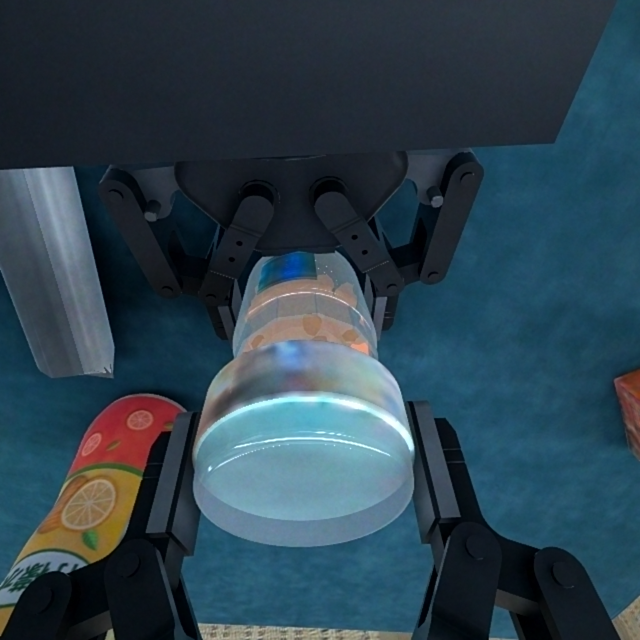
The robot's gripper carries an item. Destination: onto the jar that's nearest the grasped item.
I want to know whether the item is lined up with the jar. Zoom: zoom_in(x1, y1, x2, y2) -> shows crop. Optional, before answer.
zoom_in(200, 210, 530, 540)
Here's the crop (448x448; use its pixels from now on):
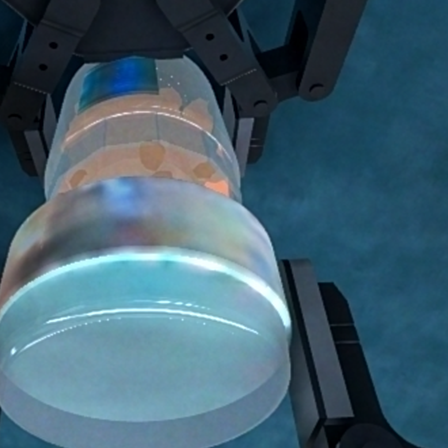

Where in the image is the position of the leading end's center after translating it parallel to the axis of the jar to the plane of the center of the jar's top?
(141, 219)

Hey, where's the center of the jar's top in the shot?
(144, 229)

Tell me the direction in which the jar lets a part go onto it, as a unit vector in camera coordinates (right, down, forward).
[-0.05, -0.49, 0.87]

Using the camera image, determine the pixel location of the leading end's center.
(142, 274)

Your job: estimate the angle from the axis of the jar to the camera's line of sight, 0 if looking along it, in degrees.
37.9

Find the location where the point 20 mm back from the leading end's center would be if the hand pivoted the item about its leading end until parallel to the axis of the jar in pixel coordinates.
(143, 335)

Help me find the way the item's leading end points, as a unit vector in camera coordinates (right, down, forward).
[-0.03, -0.62, 0.79]

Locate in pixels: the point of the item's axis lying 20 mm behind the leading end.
(142, 344)

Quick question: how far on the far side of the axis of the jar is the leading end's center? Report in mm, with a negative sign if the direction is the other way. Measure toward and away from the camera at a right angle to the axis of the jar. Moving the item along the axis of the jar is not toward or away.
-4

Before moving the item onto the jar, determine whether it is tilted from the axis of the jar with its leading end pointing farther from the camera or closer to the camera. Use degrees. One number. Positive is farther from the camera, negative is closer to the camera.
-8.8

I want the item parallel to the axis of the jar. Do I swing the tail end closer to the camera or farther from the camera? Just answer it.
closer

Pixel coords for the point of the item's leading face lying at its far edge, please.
(144, 347)
